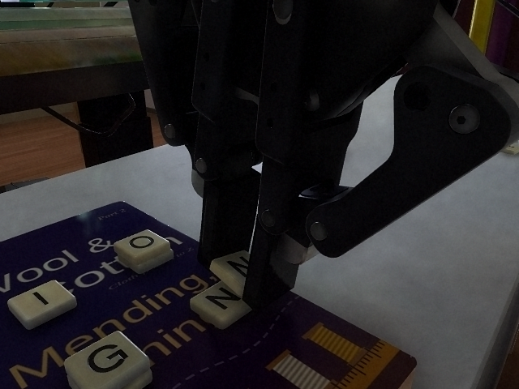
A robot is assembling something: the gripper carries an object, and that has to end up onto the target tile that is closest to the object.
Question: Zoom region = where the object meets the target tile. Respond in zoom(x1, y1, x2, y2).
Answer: zoom(140, 220, 300, 380)
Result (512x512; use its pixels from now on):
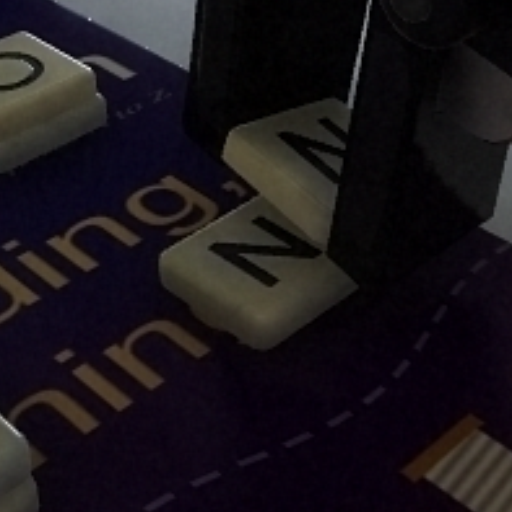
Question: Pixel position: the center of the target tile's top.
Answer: (265, 249)
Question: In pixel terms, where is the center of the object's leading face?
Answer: (323, 178)
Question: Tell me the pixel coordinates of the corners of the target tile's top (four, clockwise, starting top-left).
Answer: (151, 253), (269, 184), (379, 246), (260, 326)
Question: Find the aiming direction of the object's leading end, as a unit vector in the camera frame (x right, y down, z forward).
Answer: [-0.27, 0.88, 0.40]
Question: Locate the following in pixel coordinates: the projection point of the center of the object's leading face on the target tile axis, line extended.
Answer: (263, 212)
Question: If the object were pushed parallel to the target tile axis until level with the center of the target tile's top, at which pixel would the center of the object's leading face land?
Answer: (324, 214)
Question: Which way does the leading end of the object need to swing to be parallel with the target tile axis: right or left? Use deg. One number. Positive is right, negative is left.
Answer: 16
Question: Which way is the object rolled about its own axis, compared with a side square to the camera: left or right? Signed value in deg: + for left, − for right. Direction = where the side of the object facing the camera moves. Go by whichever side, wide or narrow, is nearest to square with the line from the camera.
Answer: 36
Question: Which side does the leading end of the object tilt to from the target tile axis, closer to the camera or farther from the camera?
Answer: farther
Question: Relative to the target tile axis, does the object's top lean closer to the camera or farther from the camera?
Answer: closer
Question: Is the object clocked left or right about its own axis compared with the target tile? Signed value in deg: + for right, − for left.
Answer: -1
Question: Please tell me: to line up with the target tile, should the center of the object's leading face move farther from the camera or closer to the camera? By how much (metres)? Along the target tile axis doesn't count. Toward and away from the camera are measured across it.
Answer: 0.0064 m closer
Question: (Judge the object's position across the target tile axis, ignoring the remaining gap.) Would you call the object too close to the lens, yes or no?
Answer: No
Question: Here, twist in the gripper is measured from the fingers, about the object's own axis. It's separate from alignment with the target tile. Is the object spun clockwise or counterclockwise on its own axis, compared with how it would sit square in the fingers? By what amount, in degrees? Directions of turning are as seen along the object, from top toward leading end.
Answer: 1 degree counterclockwise
